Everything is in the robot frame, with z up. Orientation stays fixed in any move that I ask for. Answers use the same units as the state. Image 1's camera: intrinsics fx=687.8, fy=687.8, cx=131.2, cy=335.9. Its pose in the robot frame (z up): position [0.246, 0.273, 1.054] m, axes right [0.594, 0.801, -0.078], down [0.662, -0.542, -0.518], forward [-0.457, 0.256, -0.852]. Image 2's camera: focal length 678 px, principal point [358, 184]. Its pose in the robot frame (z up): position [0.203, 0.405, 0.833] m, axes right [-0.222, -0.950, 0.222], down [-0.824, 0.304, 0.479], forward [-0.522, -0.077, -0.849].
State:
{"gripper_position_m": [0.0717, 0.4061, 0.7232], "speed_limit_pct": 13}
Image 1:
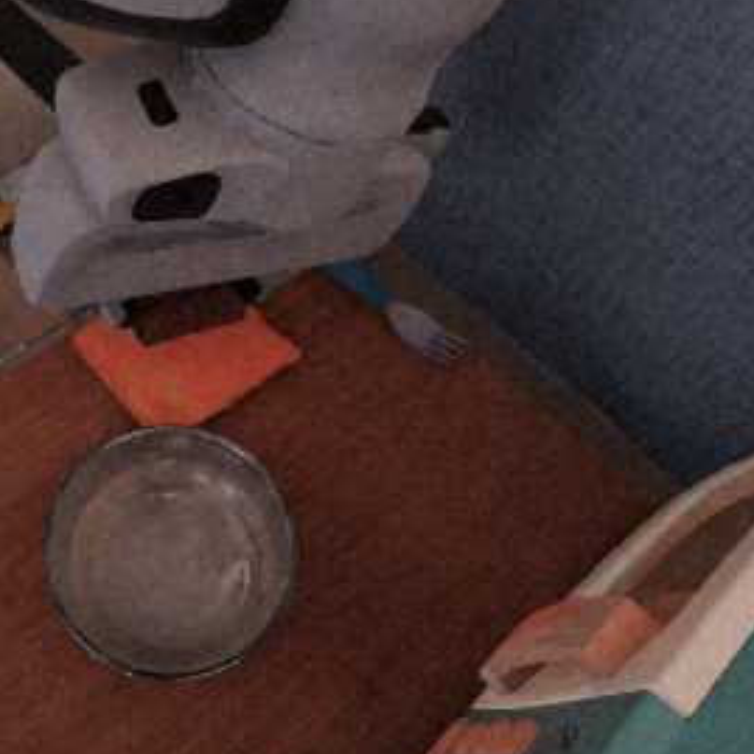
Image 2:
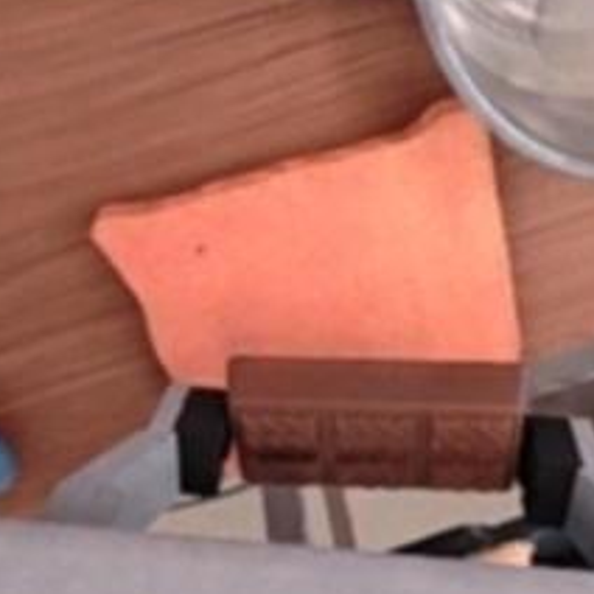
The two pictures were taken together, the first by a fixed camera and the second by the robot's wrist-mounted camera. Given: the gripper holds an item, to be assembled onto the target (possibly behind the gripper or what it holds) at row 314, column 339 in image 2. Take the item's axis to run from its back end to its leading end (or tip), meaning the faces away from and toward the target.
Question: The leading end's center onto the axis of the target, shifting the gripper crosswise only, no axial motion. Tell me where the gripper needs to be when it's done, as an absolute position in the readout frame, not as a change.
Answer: [0.0699, 0.4076, 0.7232]
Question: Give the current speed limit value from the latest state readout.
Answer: 13%
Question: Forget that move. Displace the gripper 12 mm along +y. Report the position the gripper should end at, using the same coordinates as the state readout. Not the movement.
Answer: [0.0717, 0.4181, 0.7232]
